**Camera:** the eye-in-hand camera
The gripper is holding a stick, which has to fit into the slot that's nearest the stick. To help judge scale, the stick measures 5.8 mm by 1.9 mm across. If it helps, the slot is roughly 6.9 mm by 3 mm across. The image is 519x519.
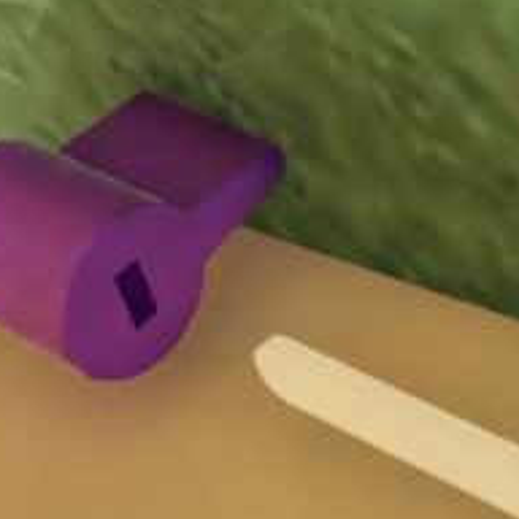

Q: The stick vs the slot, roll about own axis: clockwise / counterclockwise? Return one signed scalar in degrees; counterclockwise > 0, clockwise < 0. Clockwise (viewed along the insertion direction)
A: -3

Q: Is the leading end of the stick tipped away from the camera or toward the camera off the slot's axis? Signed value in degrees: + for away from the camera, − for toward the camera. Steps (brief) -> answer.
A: If it were straight, the stick would be seen about 52° from end-on
It's seen about 46° from end-on
Its rear end leans 52 - 46 = 6° toward the camera, so its leading end points away from the camera
=> 6

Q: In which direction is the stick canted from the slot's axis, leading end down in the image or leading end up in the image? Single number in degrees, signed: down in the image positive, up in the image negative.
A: 1

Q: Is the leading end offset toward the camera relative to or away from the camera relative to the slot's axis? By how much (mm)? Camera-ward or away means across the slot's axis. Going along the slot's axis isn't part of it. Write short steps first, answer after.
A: Leading end at (264, 358), slot at (136, 294)
Gap along the axis ≈ 19.3 mm
Pushed straight in, it lands at (113, 281)
Its miss has a component of 26.9 px toward the camera
Scale that way ≈ 7.47 px/mm
Offset = 26.9 / 7.47 = 3.6 mm
=> toward, 3.6 mm

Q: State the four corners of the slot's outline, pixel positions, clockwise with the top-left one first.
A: (113, 277), (136, 257), (158, 310), (136, 330)

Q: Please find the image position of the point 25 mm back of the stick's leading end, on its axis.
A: (474, 460)

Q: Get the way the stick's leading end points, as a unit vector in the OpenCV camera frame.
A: [-0.69, -0.33, 0.64]

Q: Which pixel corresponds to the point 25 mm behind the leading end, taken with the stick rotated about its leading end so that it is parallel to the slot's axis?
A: (491, 474)

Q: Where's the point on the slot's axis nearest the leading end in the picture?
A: (286, 371)

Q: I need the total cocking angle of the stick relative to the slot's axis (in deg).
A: 7 degrees
